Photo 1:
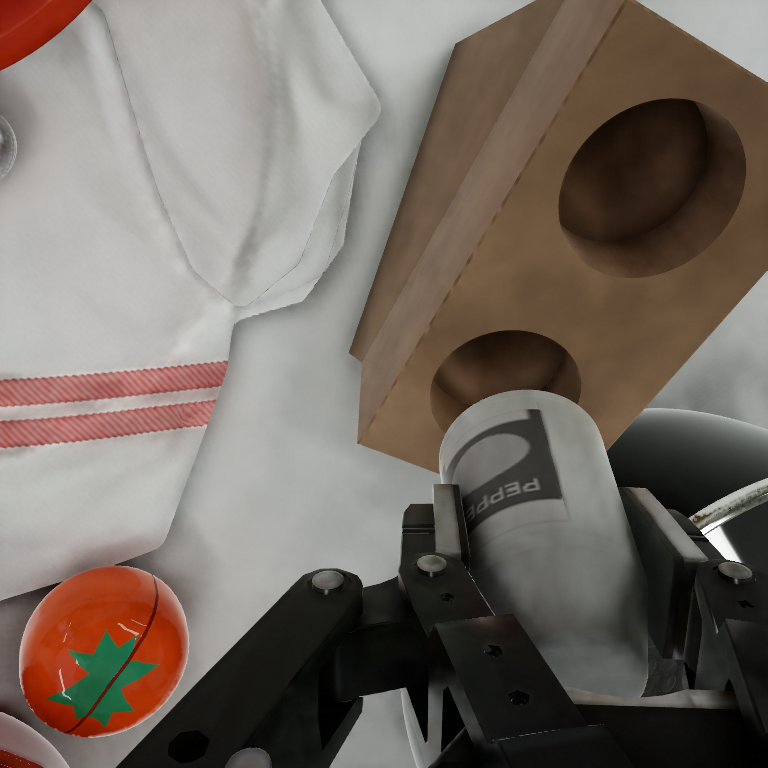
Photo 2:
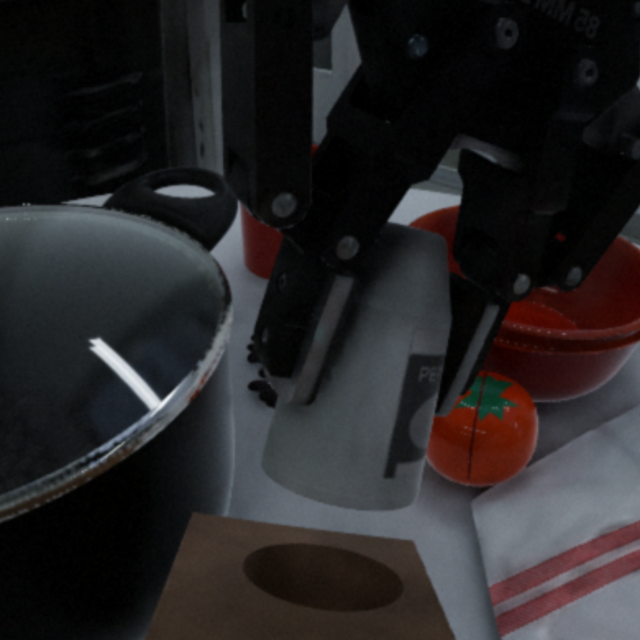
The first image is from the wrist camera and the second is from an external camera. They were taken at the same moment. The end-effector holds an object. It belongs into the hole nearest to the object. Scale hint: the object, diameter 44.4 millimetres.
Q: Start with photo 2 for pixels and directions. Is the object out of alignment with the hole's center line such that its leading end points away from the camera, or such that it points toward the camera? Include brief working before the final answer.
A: If it were straight, the object would be seen about 74° from end-on
It's seen about 71° from end-on
Its rear end leans 74 - 71 = 3° toward the camera, so its leading end points away from the camera
Answer: Away
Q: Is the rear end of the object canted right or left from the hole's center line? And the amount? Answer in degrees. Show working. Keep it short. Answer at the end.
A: Leading end at (339, 478)
50 mm back along its center line: (379, 302)
If it were straight, that would be at (367, 299)
The difference has a component of 12.6 px right
At about 3.76 px/mm, that's 12.6 / 3.76 = 3.4 mm
Its rear end leans asin(3.4 / 50) = 4° that way, so its leading end points left
Answer: Right, 4°
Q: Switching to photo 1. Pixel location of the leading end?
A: (519, 458)
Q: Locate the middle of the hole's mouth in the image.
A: (504, 395)
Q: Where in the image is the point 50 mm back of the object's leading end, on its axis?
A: (552, 601)
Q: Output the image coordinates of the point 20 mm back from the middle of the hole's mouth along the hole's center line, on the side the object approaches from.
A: (514, 436)
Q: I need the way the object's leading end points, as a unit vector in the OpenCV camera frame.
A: [0.04, -0.51, 0.86]
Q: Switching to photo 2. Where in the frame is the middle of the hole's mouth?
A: (323, 574)
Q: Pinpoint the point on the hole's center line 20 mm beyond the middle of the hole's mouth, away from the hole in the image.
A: (334, 510)
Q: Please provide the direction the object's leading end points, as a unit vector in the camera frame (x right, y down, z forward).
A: [-0.20, 0.96, 0.17]
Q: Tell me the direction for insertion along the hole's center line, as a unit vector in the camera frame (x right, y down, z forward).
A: [-0.14, 0.98, 0.12]
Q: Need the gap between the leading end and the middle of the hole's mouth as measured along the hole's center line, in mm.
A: 29.4 mm
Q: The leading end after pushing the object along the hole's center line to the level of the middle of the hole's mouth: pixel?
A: (323, 574)
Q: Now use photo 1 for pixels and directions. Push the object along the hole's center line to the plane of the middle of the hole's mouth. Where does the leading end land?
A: (504, 395)
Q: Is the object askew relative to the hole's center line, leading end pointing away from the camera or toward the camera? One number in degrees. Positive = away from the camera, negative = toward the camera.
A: 5
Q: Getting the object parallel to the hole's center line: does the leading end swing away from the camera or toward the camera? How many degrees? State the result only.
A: Toward, 5°
